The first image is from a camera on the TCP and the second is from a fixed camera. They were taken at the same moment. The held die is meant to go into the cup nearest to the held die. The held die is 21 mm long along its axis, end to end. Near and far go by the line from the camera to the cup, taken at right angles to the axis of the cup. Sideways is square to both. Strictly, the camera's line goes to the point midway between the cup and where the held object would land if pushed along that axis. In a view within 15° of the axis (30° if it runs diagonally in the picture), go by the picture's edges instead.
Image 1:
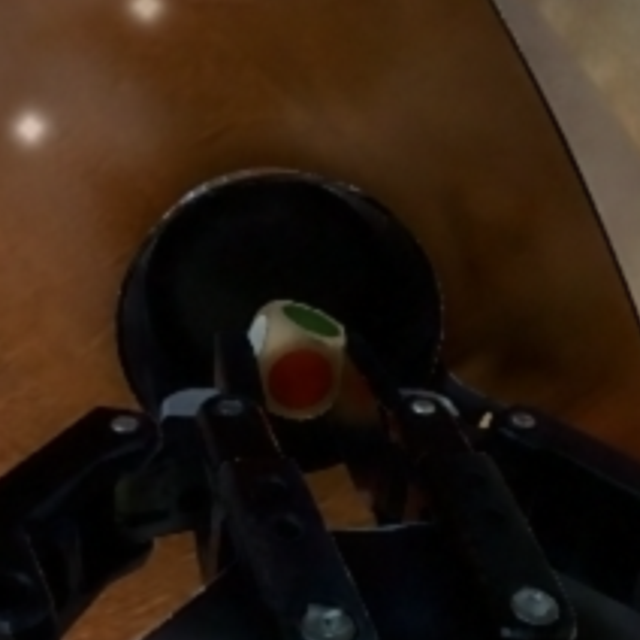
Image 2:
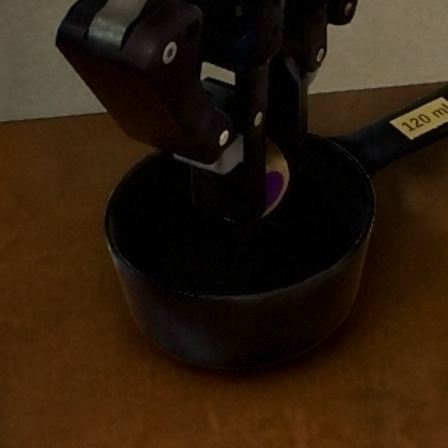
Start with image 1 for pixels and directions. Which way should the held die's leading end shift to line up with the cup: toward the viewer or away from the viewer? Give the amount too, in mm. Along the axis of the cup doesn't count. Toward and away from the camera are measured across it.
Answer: toward, 0.4 mm
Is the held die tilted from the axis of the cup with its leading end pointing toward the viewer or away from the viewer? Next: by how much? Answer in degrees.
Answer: toward, 1°
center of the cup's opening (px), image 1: (284, 336)
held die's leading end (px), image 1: (286, 340)
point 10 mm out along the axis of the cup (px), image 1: (290, 352)
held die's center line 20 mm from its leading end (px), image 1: (299, 376)
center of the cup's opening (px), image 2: (241, 205)
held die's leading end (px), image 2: (243, 200)
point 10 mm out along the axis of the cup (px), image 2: (240, 181)
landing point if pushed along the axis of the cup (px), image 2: (243, 204)
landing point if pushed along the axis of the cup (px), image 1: (285, 337)
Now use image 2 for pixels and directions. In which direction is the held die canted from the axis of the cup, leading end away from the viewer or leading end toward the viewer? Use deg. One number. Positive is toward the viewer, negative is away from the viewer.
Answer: -1
